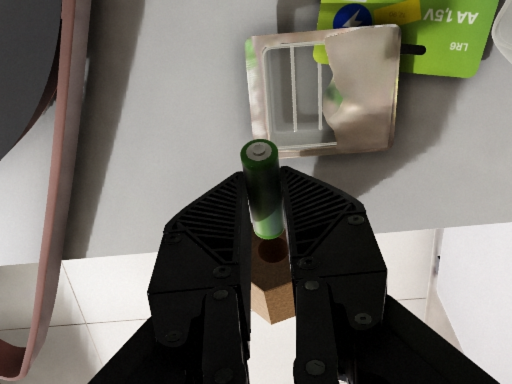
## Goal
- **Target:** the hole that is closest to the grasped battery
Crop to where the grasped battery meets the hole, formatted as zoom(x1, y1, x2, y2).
zoom(150, 140, 350, 340)
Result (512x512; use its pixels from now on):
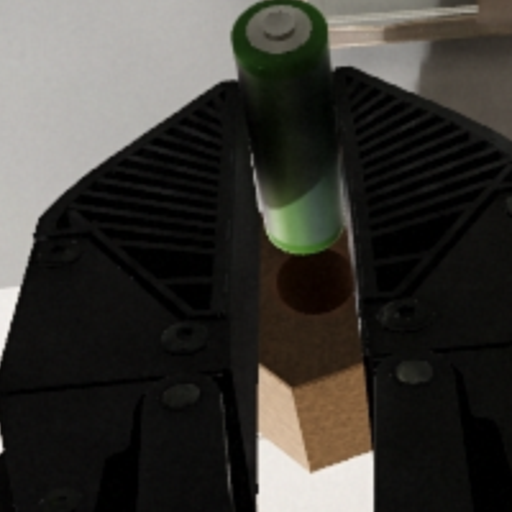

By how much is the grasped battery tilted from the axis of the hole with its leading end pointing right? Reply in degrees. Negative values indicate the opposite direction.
-1

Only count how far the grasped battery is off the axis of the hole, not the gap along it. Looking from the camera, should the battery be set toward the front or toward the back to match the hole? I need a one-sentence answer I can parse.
It should be set toward the back.

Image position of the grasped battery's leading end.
(305, 223)

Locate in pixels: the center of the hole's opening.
(315, 280)

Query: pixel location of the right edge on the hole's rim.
(354, 273)

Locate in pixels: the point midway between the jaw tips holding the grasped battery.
(294, 151)

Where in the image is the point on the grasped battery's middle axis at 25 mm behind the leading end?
(293, 133)

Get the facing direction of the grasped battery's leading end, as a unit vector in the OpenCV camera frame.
[0.10, 0.62, 0.78]

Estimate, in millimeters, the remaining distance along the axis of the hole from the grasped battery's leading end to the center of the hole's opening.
26.1 mm

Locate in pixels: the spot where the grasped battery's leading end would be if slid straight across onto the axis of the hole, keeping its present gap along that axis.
(301, 199)

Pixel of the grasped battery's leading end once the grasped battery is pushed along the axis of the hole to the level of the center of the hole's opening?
(319, 303)

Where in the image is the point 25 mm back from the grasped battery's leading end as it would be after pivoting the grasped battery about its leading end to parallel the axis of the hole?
(289, 131)
